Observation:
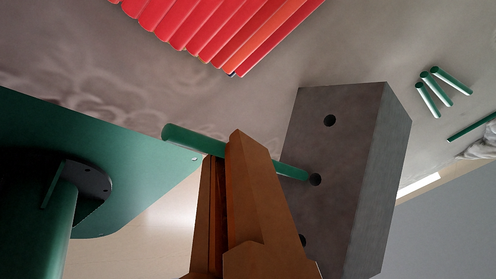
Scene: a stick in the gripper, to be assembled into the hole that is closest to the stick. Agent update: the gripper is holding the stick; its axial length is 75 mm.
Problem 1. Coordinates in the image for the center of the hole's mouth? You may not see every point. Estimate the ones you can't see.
(315,179)
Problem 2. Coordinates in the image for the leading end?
(304,175)
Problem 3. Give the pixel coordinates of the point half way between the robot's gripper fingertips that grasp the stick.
(234,155)
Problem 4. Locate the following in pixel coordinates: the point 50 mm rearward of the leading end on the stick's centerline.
(234,153)
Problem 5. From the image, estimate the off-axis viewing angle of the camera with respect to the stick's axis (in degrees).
28°
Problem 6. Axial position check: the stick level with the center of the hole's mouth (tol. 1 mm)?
Yes
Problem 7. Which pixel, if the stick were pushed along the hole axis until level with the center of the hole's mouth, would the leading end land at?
(304,176)
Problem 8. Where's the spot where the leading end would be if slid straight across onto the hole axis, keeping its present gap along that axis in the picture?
(314,179)
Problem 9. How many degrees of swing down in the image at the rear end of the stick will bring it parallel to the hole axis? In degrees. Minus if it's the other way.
1
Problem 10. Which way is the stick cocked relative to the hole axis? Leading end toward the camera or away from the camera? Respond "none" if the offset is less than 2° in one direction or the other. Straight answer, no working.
Away
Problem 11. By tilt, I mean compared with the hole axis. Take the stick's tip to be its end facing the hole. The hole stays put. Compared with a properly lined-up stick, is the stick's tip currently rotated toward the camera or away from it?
The tip is rotated 4° away from the camera.
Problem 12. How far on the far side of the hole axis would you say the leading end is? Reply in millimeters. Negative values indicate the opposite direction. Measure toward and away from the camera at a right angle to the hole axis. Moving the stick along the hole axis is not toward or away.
6
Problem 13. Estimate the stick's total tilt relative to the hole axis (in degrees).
4°
